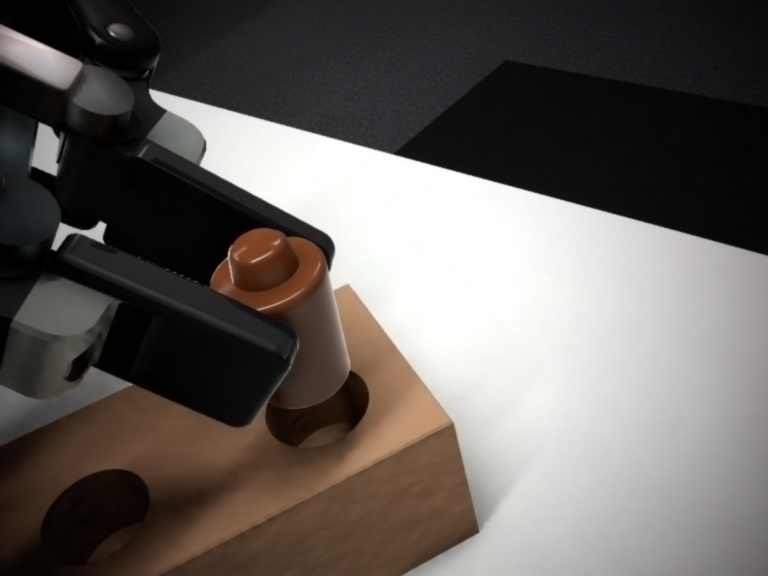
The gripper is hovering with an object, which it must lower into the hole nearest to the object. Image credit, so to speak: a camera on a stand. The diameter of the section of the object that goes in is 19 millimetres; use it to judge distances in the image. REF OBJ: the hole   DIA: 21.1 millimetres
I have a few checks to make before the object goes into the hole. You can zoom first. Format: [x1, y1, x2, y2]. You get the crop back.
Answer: [170, 170, 550, 550]
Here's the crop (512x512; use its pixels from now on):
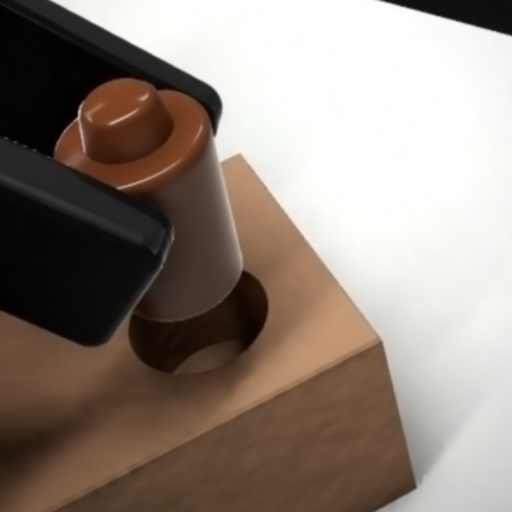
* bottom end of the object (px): [181, 275]
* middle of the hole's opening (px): [197, 316]
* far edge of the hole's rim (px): [180, 270]
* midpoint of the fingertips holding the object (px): [161, 217]
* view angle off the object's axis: 48°
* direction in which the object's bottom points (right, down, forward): [0.20, 0.76, 0.62]
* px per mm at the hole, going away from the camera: 4.9
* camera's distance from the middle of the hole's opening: 17.7 cm
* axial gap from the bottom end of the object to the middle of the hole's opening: 16 mm
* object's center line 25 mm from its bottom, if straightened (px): [127, 133]
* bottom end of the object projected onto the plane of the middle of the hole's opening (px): [210, 351]
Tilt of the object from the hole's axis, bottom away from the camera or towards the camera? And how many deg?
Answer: towards, 1°
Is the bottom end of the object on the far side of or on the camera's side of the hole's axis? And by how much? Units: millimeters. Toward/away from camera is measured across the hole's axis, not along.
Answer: camera's side, 7 mm
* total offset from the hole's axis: 7 mm
